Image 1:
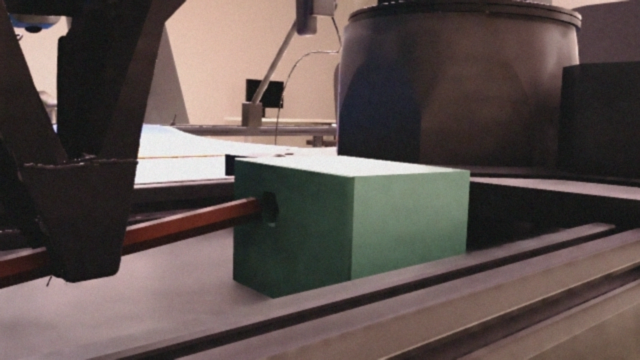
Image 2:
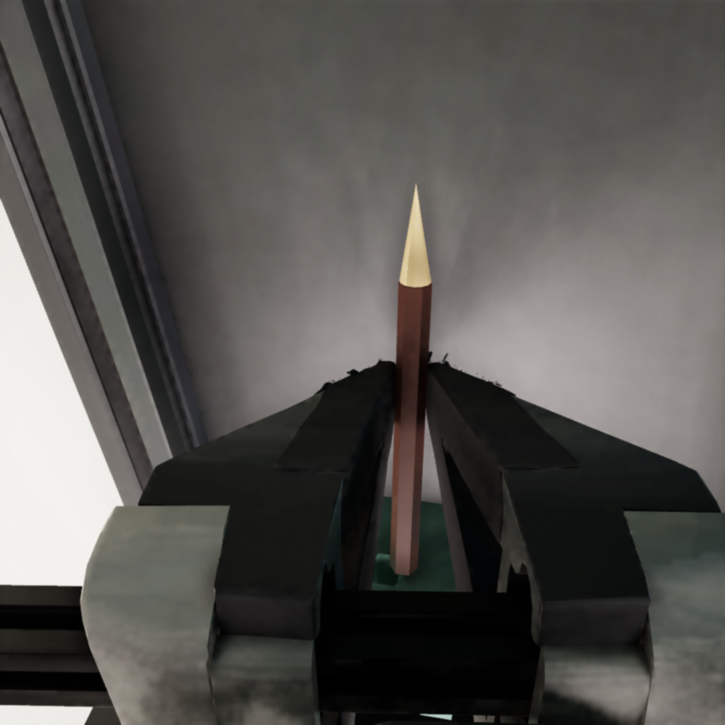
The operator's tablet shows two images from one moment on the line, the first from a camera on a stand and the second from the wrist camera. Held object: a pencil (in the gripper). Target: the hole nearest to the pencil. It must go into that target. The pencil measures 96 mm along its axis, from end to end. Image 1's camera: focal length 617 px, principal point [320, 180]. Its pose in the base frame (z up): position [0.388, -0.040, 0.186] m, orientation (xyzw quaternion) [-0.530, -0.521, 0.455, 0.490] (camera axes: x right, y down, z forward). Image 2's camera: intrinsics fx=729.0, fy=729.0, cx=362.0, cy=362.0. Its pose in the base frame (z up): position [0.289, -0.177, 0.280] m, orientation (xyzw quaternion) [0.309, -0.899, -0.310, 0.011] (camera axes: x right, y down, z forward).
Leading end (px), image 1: [256, 208]
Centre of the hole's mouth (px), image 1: [269, 208]
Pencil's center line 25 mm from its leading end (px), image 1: [175, 228]
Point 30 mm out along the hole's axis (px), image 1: [167, 216]
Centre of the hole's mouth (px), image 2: [386, 569]
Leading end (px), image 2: [403, 567]
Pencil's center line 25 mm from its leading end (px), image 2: [407, 485]
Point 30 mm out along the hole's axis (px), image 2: [389, 483]
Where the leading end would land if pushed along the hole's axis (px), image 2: [403, 570]
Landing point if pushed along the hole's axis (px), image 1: [261, 207]

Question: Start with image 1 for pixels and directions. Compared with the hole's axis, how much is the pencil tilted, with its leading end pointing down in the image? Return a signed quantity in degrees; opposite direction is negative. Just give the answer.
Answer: -8

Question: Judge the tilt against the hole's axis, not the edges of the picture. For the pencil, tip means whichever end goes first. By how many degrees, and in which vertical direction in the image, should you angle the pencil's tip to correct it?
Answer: 8° down

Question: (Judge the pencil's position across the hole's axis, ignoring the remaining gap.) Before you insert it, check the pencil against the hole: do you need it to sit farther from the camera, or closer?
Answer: Closer

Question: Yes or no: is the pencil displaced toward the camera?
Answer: No

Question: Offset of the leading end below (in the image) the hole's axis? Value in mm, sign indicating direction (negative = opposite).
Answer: -0.5

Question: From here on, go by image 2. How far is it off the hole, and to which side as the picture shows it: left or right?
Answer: 4.3 mm to the right

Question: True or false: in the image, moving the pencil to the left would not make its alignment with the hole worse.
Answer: True
